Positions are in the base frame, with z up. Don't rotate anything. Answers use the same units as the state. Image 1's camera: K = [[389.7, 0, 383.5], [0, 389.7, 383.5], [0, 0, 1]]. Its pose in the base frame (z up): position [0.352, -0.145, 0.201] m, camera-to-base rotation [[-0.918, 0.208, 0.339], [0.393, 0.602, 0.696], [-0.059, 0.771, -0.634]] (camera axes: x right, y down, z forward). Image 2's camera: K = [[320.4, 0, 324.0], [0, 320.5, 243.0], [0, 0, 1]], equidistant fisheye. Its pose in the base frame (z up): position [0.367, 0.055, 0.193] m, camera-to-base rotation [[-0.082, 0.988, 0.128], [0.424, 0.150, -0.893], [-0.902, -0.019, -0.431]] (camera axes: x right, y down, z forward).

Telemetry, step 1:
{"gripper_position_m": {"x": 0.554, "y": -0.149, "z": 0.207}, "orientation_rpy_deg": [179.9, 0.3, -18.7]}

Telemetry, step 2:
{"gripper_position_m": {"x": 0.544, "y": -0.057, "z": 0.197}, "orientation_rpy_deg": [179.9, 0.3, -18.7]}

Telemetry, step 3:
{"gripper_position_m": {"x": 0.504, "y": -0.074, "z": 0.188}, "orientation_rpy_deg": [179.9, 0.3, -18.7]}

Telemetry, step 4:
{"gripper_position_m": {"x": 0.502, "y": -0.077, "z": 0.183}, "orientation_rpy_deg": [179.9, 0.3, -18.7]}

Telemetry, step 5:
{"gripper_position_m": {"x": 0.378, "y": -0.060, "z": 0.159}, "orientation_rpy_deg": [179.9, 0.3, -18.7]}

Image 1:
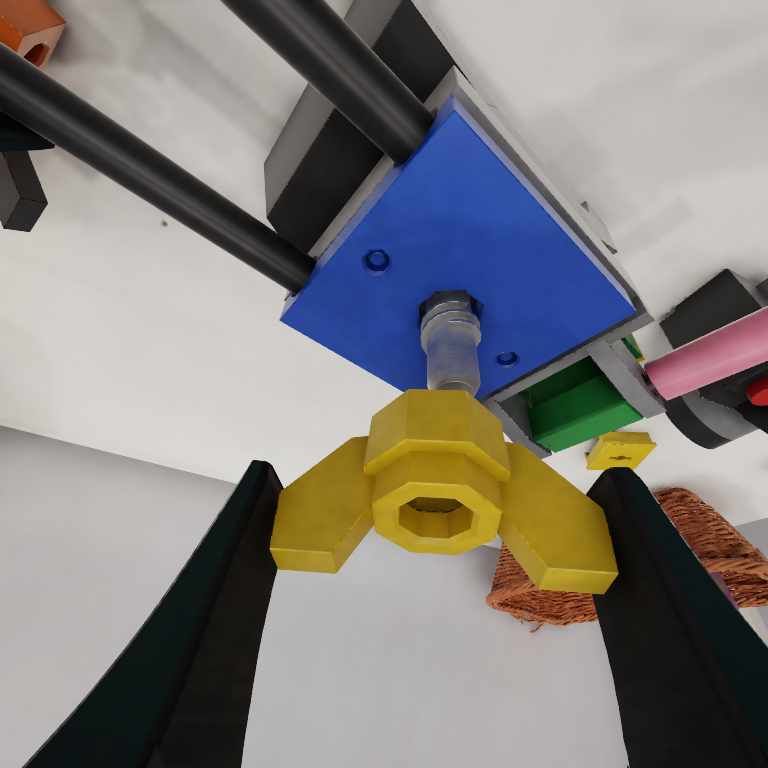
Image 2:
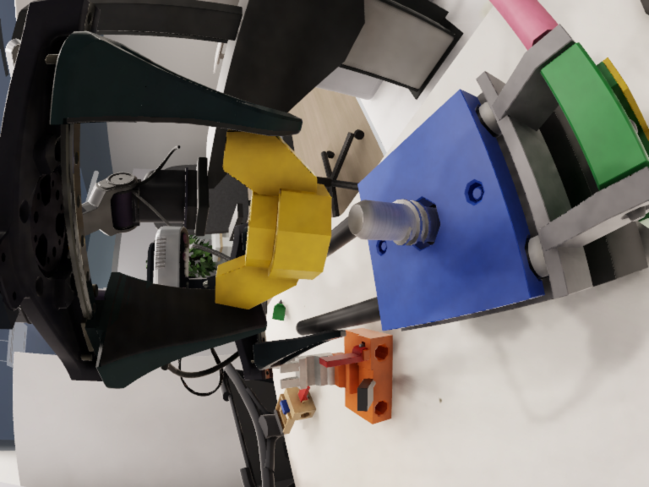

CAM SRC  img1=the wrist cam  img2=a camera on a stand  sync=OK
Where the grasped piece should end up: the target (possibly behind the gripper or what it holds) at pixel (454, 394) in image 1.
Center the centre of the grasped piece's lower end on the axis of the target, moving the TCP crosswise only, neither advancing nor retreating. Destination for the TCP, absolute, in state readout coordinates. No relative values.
{"x": 0.372, "y": -0.058, "z": 0.159}
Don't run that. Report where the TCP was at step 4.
{"x": 0.502, "y": -0.077, "z": 0.183}
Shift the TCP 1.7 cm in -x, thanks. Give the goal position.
{"x": 0.361, "y": -0.060, "z": 0.159}
